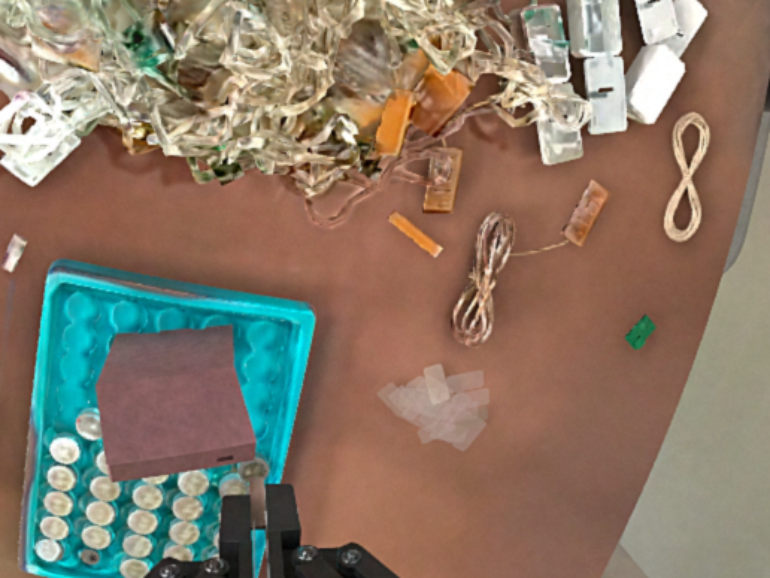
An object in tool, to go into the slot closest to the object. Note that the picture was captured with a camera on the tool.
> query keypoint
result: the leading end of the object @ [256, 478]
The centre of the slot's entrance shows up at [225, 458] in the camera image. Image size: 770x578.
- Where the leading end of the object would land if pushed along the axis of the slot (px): [252, 465]
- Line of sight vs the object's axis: 38°
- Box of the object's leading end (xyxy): [248, 476, 263, 480]

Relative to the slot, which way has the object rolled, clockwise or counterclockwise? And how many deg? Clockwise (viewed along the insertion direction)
Unclear from this view: somewhere between 12° clockwise and 34° counterclockwise. I'd look again from closer, or from another side.

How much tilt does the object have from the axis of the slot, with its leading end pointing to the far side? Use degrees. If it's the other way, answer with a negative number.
25
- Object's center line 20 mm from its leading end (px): [258, 524]

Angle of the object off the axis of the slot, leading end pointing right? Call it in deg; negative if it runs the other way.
9

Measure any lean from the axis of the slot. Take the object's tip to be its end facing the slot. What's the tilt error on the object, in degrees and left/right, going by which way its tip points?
9° right

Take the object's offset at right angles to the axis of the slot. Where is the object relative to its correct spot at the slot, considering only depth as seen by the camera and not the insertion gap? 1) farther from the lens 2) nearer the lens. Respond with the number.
1

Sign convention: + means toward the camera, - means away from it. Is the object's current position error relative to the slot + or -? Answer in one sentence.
The error is -.

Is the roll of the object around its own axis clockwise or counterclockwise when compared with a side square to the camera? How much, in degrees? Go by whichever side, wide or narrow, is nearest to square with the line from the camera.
Can't tell exactly from this view: probably between 15° clockwise and 32° counterclockwise. A closer look or another angle would help.
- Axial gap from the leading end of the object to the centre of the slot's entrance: 4.4 mm

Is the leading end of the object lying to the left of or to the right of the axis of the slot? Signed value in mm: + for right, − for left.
6.6

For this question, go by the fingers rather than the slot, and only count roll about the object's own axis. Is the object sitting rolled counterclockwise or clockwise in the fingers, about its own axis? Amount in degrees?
Hard to tell from this view: probably between 8° clockwise and 39° counterclockwise. A closer look or another angle would help.
